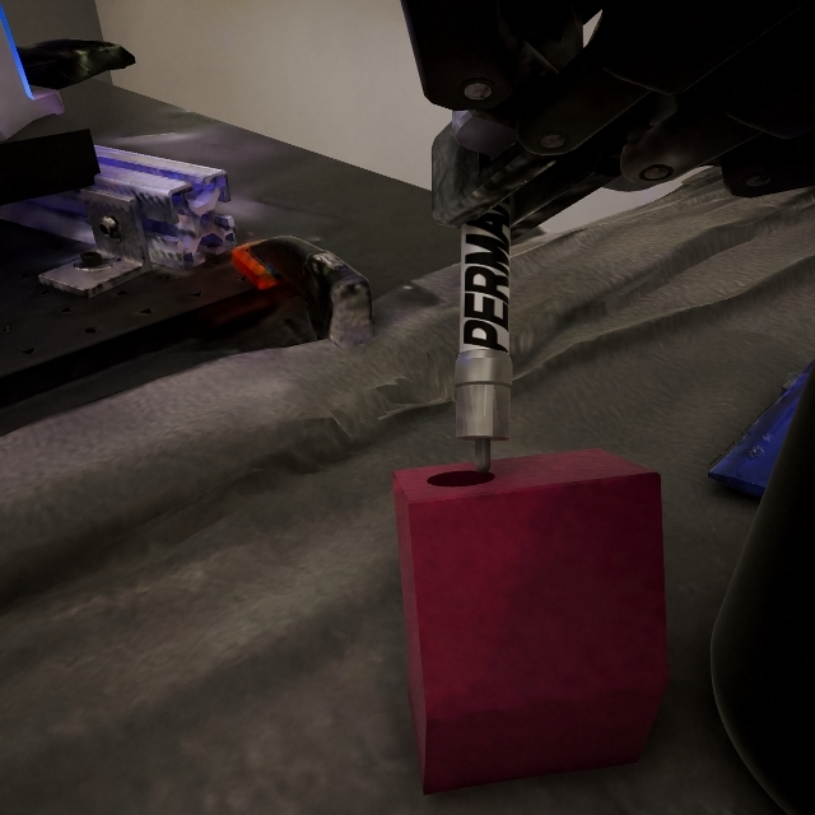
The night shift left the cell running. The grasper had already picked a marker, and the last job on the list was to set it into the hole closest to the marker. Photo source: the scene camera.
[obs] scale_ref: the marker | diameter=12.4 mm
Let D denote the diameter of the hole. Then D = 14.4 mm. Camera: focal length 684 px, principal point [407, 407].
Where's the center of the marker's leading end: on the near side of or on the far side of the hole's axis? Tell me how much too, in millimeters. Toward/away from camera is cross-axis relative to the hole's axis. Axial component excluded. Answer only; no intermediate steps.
2.7 mm to the far side

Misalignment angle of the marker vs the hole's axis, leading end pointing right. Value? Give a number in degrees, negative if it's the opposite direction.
-5

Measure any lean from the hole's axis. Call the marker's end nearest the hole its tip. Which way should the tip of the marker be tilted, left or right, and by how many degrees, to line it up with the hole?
Right, 5 degrees

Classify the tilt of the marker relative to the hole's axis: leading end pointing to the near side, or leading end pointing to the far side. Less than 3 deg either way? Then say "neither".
Near side

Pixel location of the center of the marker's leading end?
[482, 474]

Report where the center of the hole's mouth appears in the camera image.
[460, 478]

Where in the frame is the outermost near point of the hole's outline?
[460, 486]

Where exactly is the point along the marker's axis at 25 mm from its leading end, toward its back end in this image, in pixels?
[483, 359]

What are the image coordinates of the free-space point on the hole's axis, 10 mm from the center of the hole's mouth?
[457, 431]

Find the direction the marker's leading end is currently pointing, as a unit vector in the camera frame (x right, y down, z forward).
[-0.03, 0.99, -0.14]

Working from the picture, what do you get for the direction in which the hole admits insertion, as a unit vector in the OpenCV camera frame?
[0.08, 0.99, 0.12]

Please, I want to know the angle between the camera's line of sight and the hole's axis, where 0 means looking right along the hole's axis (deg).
77

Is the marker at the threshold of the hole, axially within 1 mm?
Yes

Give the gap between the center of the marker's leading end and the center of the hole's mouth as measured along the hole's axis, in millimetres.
0.0

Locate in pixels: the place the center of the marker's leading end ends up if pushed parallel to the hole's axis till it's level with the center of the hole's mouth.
[482, 474]
